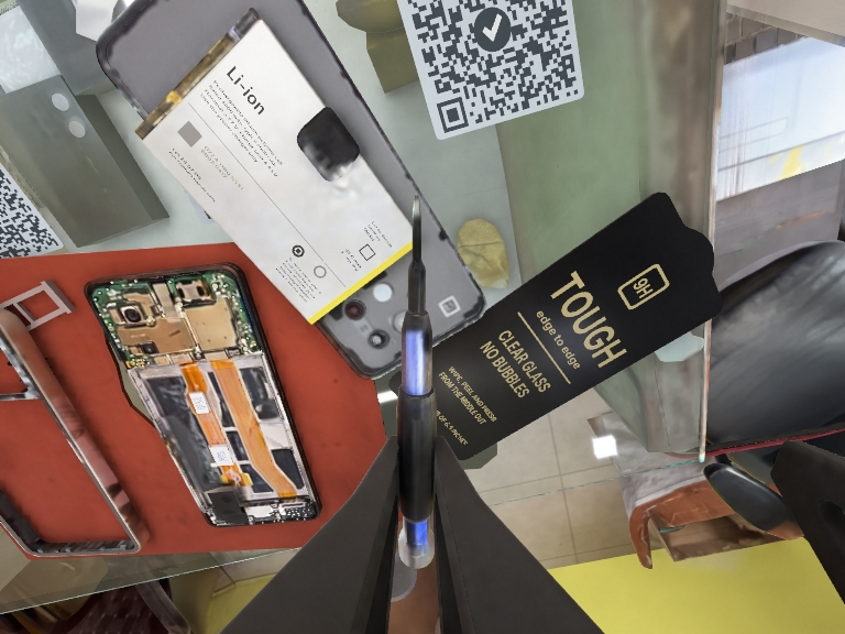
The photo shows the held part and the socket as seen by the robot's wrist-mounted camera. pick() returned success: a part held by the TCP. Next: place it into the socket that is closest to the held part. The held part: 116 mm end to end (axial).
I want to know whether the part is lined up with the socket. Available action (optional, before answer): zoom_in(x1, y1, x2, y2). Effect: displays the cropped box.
zoom_in(310, 384, 560, 634)
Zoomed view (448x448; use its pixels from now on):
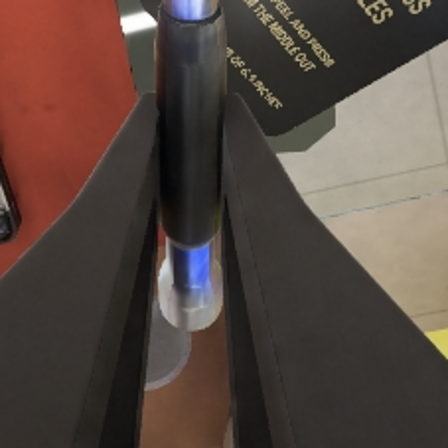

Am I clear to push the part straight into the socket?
No. Move the part 9.2 mm left and 5.5 mm to the far side. Then slide it straight in.

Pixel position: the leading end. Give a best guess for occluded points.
[190, 299]

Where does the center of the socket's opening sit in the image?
[146, 339]

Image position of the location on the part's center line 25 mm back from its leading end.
[190, 208]

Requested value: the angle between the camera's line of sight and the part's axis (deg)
31.9

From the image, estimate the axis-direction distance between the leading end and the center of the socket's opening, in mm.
20.9

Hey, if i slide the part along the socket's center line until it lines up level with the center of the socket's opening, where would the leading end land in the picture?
[191, 365]
